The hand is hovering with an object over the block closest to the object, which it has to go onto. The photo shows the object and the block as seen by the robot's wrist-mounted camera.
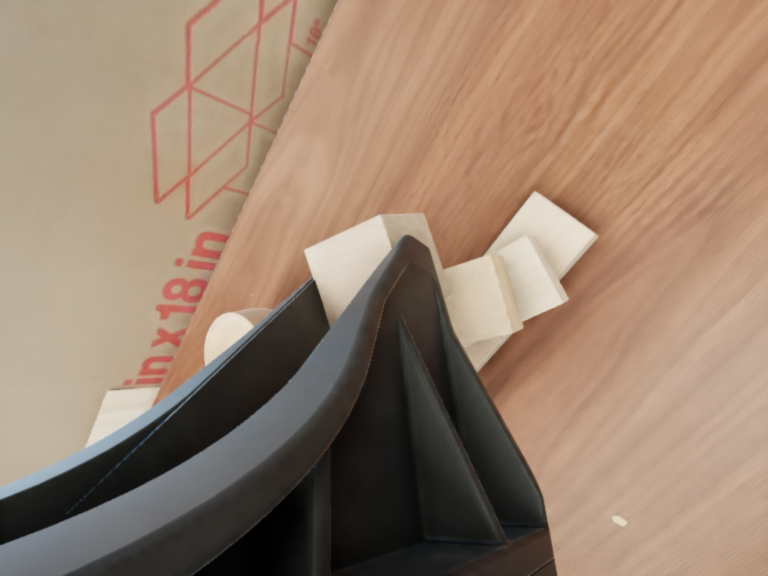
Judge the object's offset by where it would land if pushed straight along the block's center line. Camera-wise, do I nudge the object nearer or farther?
nearer

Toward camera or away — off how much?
14.1 mm away from the camera.

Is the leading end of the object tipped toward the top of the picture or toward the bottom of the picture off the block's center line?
Up

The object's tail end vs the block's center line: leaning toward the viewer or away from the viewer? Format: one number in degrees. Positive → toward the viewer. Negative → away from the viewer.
1.0

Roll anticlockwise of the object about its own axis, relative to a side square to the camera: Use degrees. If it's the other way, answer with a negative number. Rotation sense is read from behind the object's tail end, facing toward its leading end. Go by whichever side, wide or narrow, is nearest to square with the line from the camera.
3.9

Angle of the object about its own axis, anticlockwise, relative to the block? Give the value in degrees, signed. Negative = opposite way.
0.3

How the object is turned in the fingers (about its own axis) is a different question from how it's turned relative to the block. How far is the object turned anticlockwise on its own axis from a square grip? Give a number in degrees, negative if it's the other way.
0.7

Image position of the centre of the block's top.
[464, 303]

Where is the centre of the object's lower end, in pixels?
[400, 267]

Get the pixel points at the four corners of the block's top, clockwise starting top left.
[420, 276], [490, 253], [513, 333], [440, 350]

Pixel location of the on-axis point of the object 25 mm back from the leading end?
[361, 278]

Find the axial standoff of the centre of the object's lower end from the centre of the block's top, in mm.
19.8 mm

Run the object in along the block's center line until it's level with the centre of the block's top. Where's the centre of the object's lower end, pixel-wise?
[426, 267]
